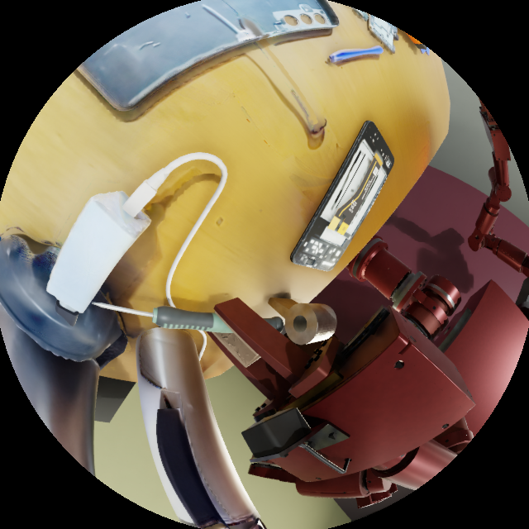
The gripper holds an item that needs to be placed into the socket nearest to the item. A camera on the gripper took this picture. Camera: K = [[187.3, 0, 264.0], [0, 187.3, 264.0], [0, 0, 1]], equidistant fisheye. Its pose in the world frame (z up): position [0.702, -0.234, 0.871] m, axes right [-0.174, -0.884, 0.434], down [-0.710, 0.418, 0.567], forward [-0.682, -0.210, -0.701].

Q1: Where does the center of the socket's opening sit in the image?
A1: (299, 324)

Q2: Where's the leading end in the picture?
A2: (279, 325)

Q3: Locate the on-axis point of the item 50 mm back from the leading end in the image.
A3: (224, 322)

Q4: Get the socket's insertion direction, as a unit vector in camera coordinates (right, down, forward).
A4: [0.76, 0.18, 0.62]

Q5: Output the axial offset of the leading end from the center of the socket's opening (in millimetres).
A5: 26.6 mm

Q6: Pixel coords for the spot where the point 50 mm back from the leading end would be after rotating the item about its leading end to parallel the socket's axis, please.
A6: (225, 326)

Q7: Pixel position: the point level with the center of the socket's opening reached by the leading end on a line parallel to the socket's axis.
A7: (299, 324)

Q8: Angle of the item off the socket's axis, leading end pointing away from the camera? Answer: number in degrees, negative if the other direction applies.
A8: -2

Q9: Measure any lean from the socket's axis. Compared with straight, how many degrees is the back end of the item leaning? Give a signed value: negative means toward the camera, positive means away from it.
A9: +2°

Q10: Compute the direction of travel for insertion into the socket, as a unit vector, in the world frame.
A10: [-0.69, -0.73, 0.00]

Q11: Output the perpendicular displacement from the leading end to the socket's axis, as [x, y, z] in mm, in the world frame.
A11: [0.1, -0.1, 0.1]

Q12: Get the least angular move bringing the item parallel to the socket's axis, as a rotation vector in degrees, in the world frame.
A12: [2, -2, 0]

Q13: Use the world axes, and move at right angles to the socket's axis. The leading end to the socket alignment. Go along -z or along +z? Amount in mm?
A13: +z, 0.1 mm
